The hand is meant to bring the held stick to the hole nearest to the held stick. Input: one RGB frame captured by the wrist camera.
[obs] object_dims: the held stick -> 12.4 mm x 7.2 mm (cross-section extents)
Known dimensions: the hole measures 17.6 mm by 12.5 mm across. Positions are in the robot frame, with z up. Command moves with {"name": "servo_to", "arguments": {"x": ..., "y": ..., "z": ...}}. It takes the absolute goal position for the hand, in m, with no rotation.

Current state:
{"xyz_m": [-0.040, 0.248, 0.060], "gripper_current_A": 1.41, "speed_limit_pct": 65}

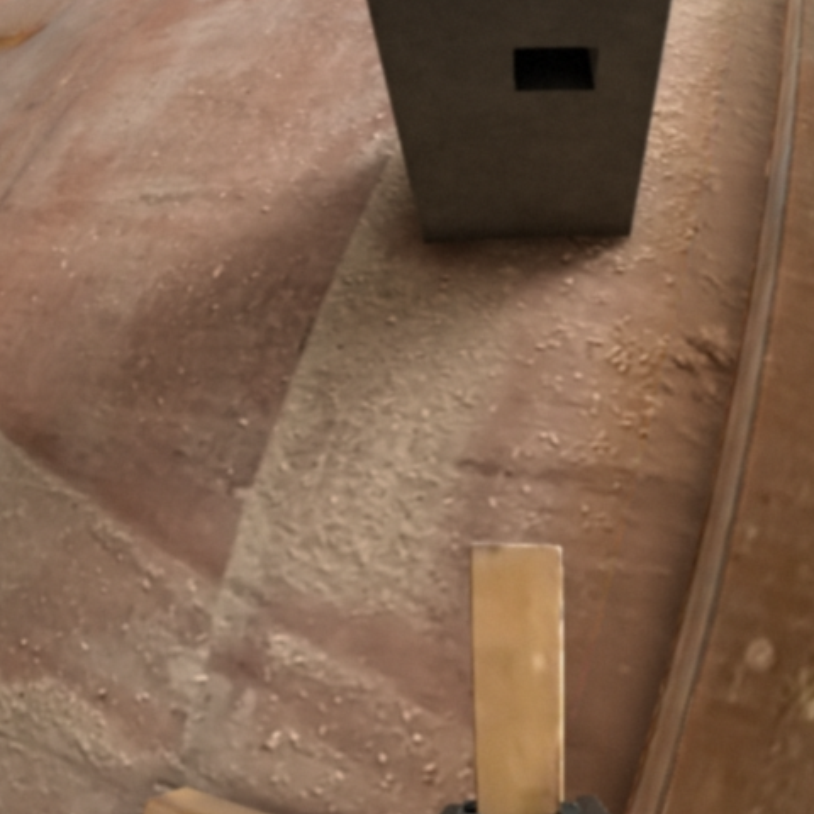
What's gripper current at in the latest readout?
1.41 A
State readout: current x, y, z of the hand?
[-0.040, 0.248, 0.060]
